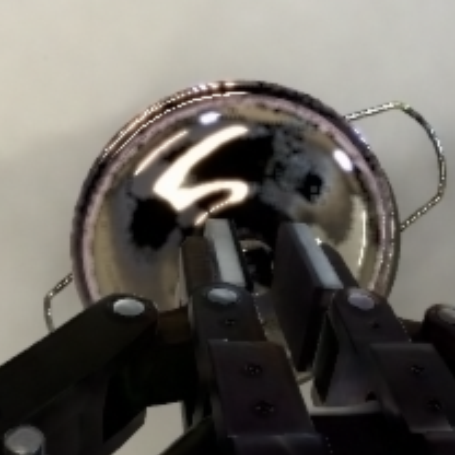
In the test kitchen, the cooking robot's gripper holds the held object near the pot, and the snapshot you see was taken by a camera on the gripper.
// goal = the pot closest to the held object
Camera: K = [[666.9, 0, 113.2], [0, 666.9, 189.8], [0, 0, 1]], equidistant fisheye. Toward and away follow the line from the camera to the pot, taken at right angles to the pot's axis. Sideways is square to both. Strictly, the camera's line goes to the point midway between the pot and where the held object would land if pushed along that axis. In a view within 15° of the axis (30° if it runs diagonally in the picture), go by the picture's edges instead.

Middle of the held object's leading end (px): (238, 248)
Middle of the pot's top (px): (246, 257)
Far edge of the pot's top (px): (295, 388)
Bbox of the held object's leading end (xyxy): [70, 80, 393, 392]
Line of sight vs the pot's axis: 20°
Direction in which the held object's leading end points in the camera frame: [0.02, -0.24, 0.97]
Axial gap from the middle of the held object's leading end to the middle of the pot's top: 4.4 mm
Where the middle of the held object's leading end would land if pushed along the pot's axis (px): (236, 244)
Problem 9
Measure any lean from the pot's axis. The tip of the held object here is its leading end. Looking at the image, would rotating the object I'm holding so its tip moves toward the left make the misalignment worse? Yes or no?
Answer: Yes
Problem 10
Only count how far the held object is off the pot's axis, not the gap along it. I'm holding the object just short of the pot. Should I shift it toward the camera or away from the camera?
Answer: I should shift it away from the camera.
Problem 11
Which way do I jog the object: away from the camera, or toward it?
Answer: away
